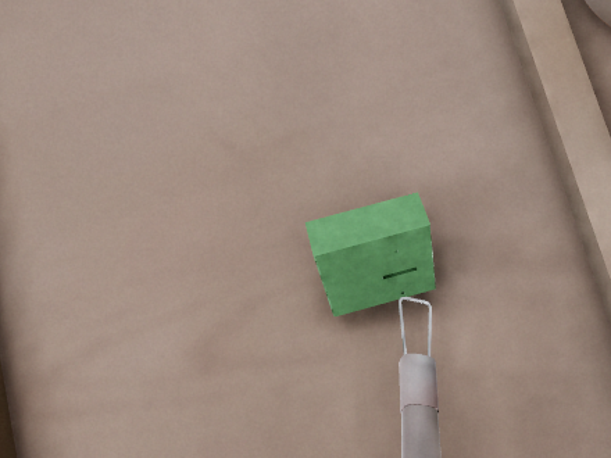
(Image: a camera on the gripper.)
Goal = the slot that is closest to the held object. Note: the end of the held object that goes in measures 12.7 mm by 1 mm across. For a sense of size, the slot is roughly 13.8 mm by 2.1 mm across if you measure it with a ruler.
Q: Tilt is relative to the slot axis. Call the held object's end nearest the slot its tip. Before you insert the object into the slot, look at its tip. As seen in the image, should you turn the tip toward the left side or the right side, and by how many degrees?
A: The left side, 12.3 degrees
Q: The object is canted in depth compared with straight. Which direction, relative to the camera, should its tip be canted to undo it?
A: Toward the camera
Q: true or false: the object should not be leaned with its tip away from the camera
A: true
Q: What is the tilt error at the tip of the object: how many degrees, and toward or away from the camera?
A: 9.1° away from the camera
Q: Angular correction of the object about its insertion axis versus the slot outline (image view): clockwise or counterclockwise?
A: counterclockwise
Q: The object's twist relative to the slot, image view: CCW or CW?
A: CW
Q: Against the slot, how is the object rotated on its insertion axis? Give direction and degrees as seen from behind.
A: Clockwise 24.3°
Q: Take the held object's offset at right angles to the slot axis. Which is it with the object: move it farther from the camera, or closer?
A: Move it farther from the camera, 1.8 mm.
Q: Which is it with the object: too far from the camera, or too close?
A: Too close to the camera, 1.8 mm.
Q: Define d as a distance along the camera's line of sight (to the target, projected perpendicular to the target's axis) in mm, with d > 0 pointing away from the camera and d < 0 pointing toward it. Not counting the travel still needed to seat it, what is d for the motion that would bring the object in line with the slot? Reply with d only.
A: 1.8
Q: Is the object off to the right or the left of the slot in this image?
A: The right
